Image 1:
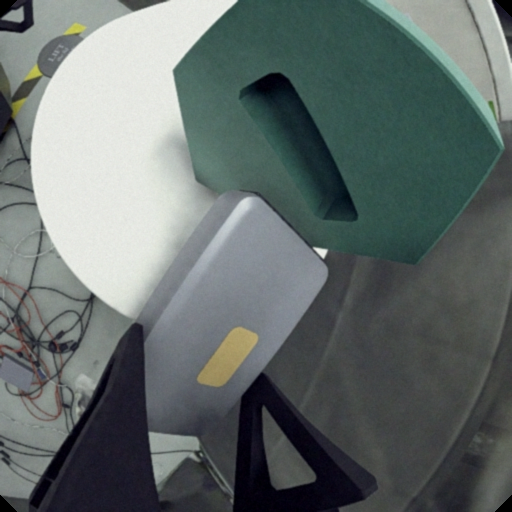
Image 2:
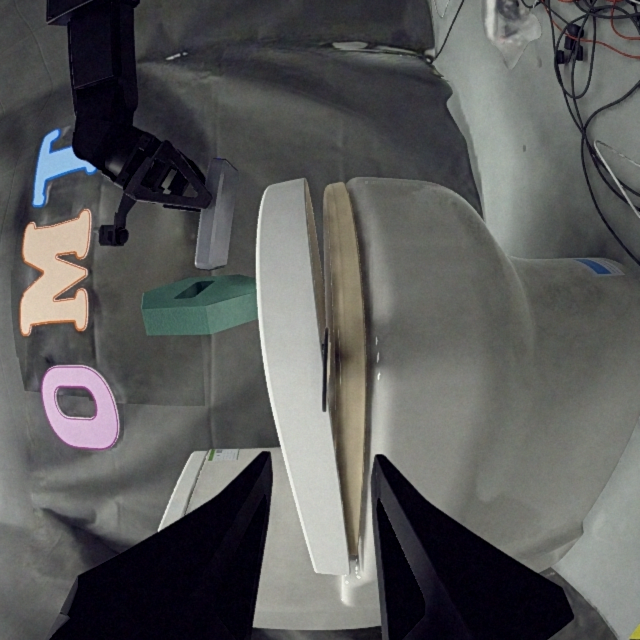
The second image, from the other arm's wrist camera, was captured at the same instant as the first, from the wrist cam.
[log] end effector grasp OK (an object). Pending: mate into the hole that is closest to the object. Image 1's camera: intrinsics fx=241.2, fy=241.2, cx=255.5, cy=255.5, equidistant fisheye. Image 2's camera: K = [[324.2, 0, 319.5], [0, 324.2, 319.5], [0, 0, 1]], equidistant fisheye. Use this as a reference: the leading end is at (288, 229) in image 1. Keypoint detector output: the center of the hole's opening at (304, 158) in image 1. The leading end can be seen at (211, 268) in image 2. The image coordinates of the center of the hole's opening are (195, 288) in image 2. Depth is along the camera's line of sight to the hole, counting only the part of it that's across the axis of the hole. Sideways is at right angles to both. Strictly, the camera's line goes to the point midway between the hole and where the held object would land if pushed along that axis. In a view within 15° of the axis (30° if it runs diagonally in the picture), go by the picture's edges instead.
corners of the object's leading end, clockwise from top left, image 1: (238, 187), (258, 190), (329, 264), (308, 255)
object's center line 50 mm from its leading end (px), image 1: (222, 324)
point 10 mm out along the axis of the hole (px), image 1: (291, 174)
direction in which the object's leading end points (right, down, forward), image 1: [0.57, -0.82, 0.07]
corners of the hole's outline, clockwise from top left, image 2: (171, 299), (197, 281), (216, 280), (193, 297)
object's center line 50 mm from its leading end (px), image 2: (216, 223)
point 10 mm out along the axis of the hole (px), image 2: (194, 279)
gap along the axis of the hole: 16 mm
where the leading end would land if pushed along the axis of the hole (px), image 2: (213, 282)
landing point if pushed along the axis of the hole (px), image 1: (306, 203)
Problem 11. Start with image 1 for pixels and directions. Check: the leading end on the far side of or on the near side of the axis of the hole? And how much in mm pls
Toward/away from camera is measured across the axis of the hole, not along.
far side, 24 mm
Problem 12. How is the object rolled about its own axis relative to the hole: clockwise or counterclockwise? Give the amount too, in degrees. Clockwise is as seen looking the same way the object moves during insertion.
counterclockwise, 1°
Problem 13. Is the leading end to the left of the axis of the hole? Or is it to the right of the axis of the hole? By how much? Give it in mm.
right, 11 mm
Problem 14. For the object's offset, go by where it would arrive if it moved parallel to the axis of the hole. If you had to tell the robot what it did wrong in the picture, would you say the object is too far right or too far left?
I'd say it's too far right.
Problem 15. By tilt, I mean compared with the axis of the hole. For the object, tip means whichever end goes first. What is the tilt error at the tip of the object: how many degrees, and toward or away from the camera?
14° toward the camera
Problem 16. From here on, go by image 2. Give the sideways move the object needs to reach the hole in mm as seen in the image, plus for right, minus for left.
-21 mm
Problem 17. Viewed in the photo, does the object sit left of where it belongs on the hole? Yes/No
No
